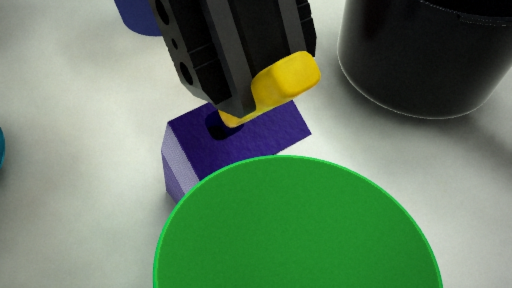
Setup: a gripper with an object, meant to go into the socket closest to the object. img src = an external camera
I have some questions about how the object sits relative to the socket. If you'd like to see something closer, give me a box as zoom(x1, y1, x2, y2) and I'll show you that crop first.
zoom(150, 30, 300, 180)
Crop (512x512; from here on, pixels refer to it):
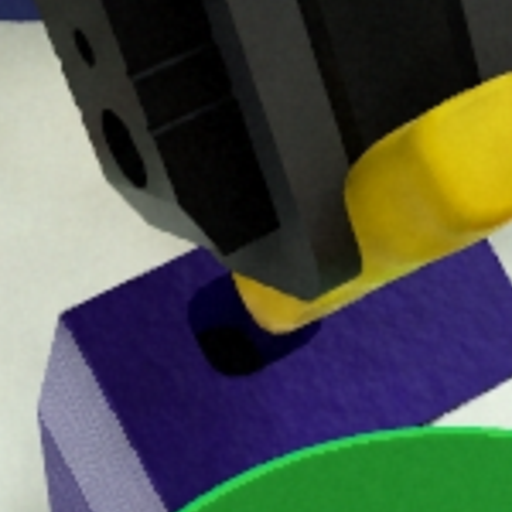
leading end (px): x=292, y=277
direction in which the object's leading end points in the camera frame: [-0.32, 0.11, 0.94]
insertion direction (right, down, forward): [-0.25, 0.19, 0.95]
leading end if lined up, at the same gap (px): x=279, y=282
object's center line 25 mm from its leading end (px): x=376, y=222
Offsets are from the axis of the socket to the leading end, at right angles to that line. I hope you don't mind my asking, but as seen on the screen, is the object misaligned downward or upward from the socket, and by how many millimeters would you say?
Upward, 0.7 mm
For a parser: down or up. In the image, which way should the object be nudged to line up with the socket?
down
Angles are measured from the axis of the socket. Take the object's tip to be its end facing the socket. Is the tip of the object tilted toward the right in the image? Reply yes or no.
no
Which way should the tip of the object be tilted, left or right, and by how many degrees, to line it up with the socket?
Right, 4 degrees
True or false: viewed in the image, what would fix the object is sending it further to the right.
False
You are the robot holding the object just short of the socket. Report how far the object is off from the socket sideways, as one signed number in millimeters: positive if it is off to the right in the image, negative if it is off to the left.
+1.3 mm
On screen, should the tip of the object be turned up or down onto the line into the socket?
down
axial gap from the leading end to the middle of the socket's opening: 13.3 mm
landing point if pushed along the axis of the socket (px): x=267, y=310
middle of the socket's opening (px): x=254, y=315
